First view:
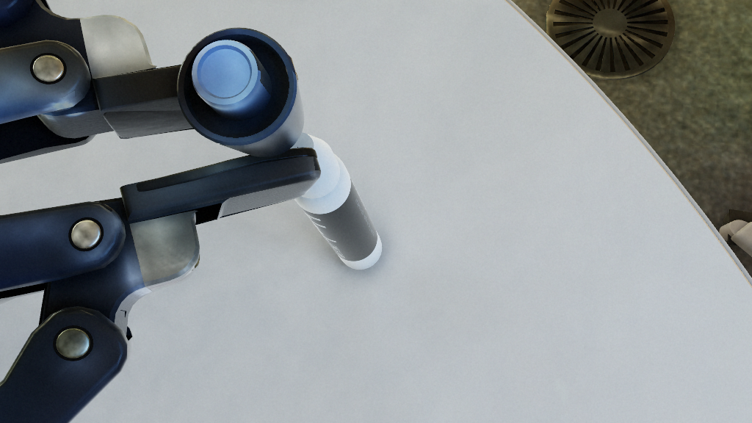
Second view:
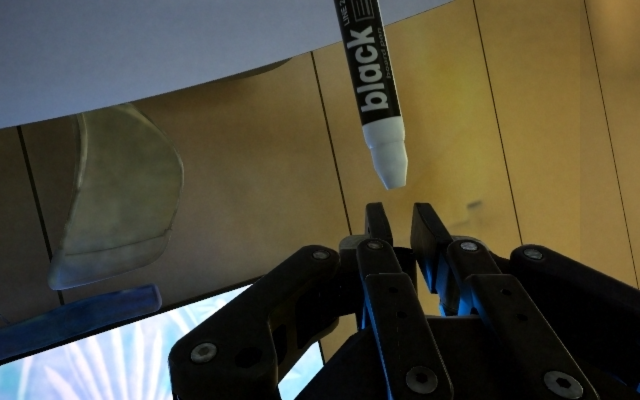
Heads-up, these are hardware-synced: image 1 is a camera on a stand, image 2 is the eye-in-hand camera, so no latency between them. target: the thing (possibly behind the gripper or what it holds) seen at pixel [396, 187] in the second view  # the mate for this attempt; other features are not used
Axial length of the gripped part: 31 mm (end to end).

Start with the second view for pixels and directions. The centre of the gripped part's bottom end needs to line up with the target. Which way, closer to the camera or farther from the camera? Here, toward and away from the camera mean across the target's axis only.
farther
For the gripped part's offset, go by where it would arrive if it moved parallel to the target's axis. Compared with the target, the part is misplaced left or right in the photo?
Left
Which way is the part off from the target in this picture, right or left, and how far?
Left, 4.9 mm
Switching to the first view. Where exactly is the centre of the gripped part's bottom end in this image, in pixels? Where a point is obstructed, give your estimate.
(265,119)
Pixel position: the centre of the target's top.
(297,147)
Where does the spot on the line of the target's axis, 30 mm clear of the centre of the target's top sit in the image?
(260,87)
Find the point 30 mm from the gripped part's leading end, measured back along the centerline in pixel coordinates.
(225,73)
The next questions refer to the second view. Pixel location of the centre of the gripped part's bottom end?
(397,250)
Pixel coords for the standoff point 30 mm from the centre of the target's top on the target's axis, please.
(410,255)
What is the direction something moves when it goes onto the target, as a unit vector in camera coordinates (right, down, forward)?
[-0.22, -0.98, -0.04]
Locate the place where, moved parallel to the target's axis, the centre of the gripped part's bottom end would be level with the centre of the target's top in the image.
(384,190)
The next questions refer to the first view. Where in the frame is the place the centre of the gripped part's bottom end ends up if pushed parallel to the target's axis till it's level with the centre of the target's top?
(298,167)
